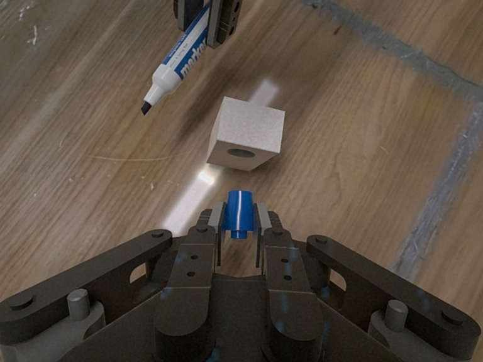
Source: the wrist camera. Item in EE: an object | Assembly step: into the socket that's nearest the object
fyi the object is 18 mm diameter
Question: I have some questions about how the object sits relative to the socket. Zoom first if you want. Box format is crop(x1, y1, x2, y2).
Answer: crop(130, 100, 300, 270)
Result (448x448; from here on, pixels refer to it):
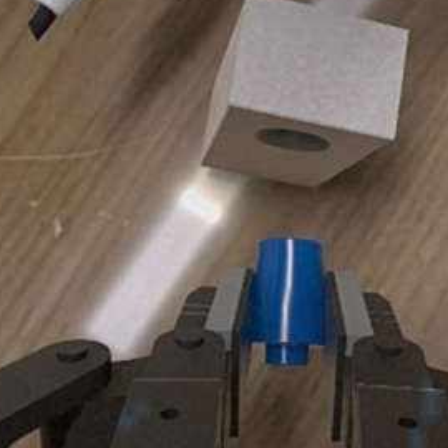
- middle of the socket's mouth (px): (292, 140)
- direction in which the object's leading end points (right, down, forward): [0.04, -0.97, 0.22]
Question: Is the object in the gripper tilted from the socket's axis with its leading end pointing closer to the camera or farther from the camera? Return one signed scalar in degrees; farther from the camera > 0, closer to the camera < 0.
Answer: 4
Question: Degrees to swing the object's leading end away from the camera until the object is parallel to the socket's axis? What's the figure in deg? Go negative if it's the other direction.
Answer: -4
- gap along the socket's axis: 28.5 mm
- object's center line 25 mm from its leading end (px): (287, 350)
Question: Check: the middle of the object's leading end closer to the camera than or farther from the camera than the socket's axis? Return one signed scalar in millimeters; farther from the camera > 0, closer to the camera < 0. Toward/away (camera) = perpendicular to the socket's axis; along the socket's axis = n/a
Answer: -13.0
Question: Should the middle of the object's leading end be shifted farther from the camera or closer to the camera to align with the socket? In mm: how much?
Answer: farther, 13.0 mm
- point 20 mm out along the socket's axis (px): (280, 214)
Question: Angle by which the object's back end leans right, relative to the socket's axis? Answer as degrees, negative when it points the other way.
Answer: 6
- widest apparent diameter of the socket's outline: 77 px
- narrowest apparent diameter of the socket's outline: 20 px
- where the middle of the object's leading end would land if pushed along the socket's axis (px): (308, 129)
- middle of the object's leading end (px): (291, 243)
